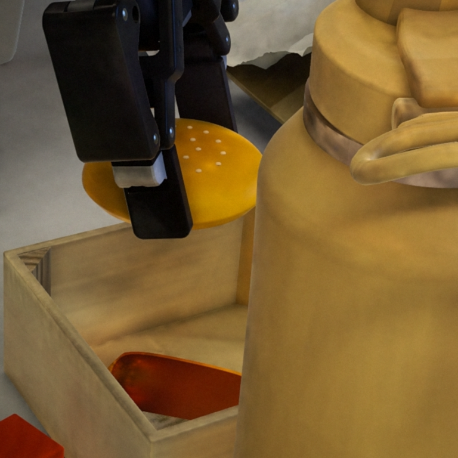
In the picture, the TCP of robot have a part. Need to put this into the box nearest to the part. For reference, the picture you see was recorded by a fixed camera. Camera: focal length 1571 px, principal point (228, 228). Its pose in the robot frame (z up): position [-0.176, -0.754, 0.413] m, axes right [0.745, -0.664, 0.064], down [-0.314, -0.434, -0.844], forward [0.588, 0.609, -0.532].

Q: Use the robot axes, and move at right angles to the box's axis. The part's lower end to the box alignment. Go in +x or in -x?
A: -x

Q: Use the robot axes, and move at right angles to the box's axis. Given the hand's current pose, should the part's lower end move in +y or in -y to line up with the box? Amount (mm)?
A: -y, 34 mm

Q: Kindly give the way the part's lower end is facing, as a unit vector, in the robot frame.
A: [0.01, -0.01, -1.00]

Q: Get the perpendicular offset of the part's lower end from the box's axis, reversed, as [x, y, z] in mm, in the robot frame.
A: [-2.5, -34.1, 0.0]

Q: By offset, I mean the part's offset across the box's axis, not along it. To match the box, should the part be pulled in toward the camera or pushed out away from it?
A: Pulled in

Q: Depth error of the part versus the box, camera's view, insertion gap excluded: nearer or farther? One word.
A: farther

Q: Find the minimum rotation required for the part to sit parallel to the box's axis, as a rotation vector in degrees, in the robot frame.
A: [1, 0, 0]
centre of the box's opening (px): (222, 296)
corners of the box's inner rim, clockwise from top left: (14, 253), (274, 190), (441, 341), (156, 430)
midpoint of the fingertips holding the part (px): (190, 203)
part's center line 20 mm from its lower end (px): (177, 143)
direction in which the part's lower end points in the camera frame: [-0.05, 0.85, 0.53]
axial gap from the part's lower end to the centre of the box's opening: 32 mm
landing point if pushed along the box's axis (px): (171, 256)
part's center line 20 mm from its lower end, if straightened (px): (177, 143)
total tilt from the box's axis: 1°
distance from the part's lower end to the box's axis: 34 mm
